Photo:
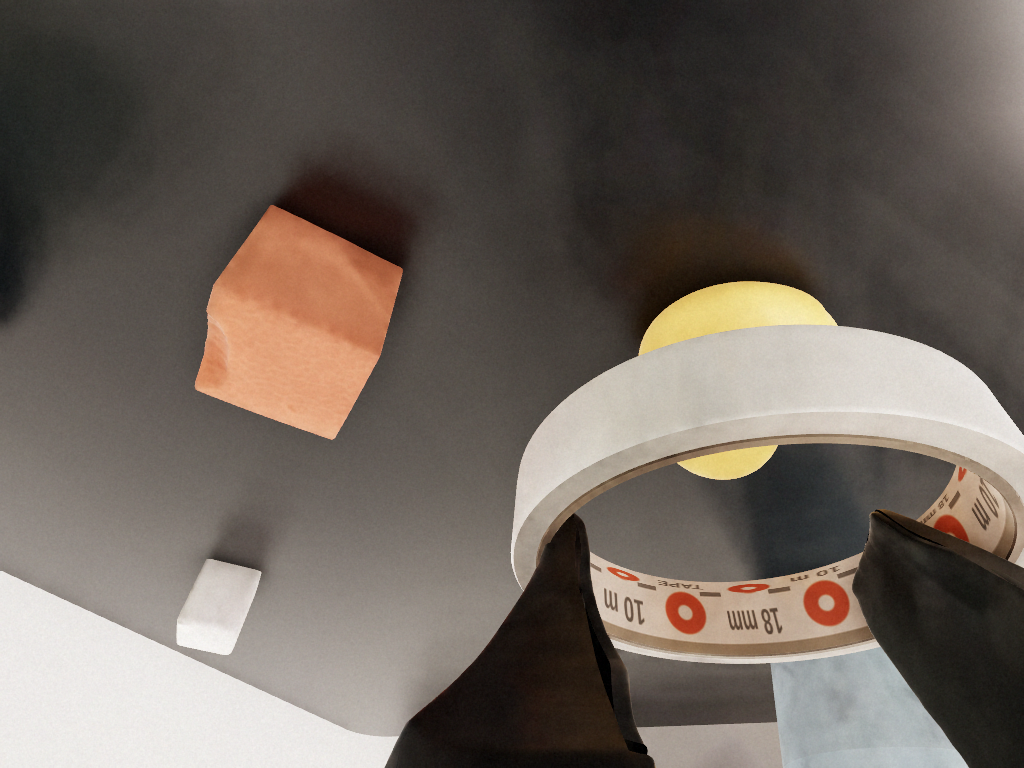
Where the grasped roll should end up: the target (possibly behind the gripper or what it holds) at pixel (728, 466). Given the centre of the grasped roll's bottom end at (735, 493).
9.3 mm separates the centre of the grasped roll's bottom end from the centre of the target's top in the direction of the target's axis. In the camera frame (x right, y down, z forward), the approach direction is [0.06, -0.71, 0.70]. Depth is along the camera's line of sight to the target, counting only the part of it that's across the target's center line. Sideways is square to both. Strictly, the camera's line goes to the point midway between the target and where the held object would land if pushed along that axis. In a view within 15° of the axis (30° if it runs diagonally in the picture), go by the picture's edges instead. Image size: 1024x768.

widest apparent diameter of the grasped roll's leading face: 487 px
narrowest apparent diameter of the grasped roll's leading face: 267 px

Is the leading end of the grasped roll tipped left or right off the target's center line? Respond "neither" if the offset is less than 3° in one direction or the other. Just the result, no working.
neither

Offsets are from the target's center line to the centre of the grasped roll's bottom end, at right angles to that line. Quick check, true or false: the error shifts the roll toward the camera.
True
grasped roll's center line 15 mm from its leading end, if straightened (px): (753, 561)

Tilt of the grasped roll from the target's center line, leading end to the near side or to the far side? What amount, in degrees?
far side, 1°
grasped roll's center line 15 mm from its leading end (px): (752, 561)
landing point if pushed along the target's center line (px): (726, 456)
